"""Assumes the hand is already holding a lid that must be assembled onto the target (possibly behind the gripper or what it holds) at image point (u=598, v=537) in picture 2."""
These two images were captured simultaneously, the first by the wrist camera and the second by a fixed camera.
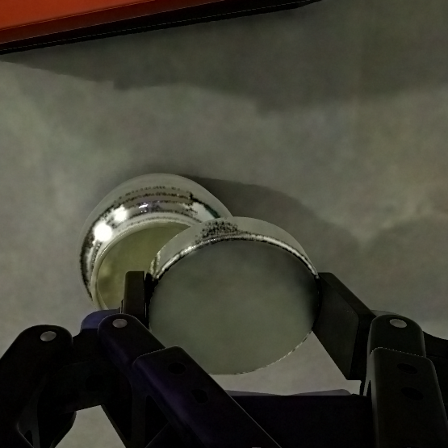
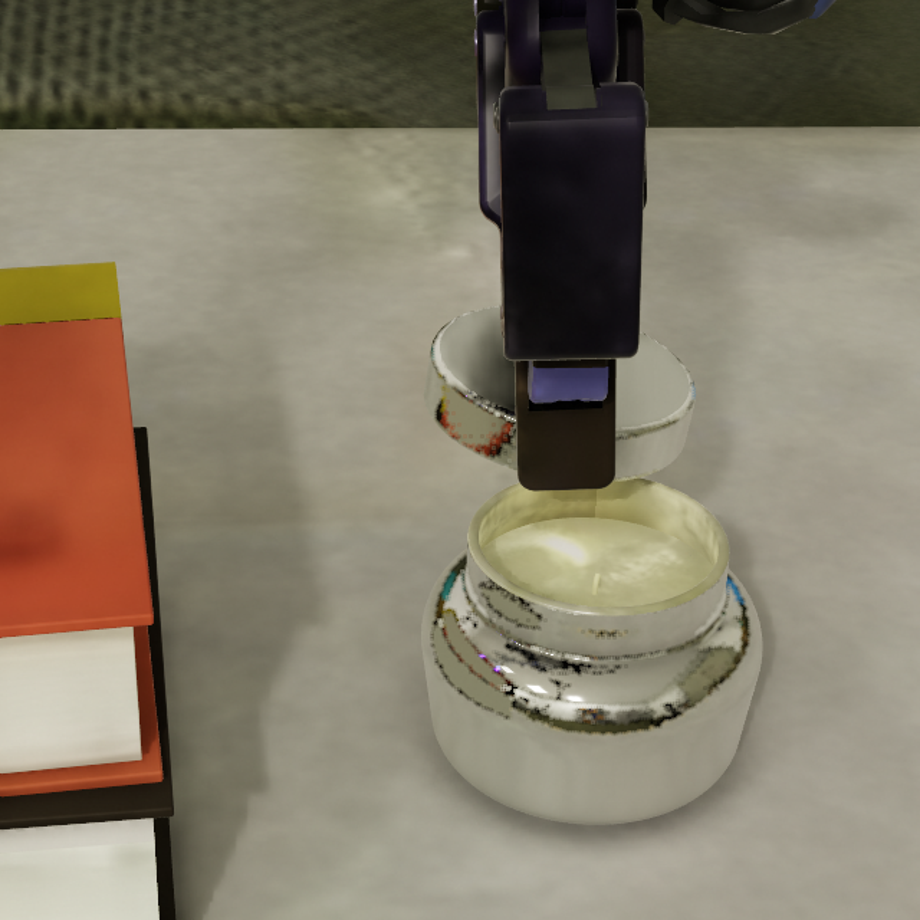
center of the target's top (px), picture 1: [162, 289]
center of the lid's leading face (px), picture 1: [227, 290]
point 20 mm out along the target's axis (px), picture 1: [163, 314]
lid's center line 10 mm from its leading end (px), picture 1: [231, 307]
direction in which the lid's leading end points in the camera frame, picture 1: [-0.02, -0.50, 0.87]
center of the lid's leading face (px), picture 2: [554, 412]
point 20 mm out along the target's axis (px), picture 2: [604, 463]
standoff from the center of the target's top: 19.6 mm
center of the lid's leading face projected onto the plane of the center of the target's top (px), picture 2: [550, 483]
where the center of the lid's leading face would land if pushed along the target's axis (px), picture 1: [219, 268]
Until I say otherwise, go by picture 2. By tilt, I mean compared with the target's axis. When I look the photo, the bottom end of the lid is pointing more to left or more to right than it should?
left
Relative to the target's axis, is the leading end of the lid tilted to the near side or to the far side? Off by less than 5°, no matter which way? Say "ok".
ok
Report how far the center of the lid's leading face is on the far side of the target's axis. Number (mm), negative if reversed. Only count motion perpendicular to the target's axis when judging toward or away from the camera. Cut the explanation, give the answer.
22.8
